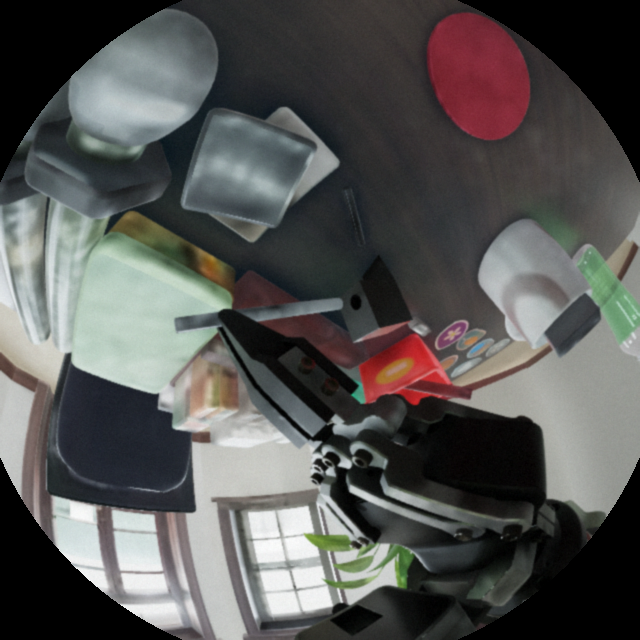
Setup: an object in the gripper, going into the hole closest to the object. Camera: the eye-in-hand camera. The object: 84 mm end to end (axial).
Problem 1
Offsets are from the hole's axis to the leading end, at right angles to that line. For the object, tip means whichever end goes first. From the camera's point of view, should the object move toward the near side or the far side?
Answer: Toward the near side.
